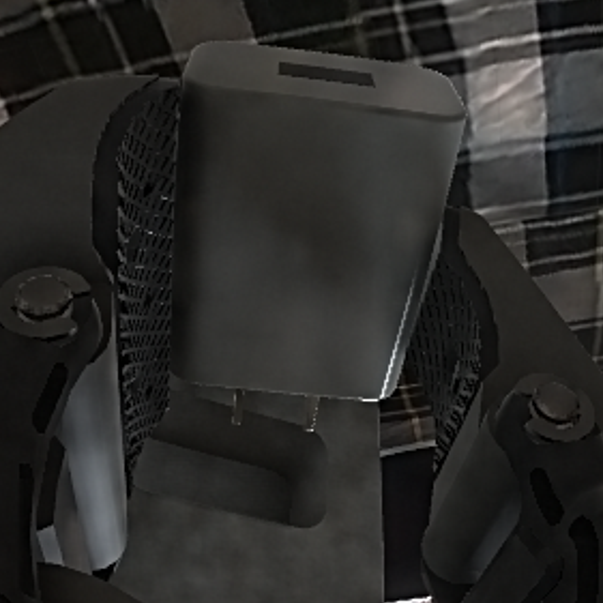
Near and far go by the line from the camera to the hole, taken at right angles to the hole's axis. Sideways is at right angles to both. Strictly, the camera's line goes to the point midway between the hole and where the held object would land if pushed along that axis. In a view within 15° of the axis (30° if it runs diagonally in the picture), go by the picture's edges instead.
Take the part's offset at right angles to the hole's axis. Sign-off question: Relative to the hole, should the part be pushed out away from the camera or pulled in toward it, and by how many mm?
In toward the camera, 6 mm
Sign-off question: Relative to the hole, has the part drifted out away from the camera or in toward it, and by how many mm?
Out away from the camera, 6 mm
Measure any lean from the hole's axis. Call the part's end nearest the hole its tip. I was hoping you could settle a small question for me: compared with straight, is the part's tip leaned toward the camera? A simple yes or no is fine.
Yes
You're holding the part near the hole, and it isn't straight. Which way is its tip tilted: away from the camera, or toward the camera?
toward
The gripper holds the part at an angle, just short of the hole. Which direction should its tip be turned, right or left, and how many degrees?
Left, 18.3 degrees
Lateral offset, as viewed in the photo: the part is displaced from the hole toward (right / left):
Right
